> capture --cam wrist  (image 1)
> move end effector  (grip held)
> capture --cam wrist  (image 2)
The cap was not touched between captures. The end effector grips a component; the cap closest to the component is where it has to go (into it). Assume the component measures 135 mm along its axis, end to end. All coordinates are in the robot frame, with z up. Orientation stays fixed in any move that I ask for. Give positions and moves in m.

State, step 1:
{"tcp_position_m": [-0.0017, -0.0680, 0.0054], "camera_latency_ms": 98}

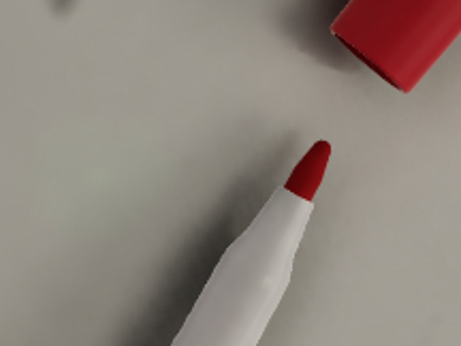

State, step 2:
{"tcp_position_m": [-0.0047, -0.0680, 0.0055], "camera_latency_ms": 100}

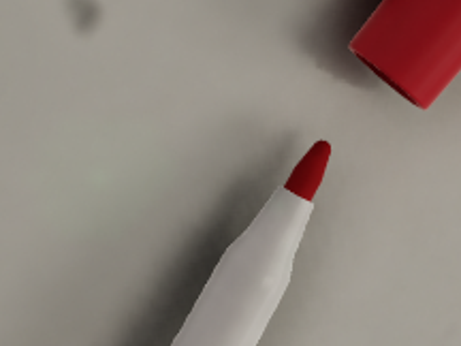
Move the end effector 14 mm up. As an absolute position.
[-0.0047, -0.0680, 0.0195]
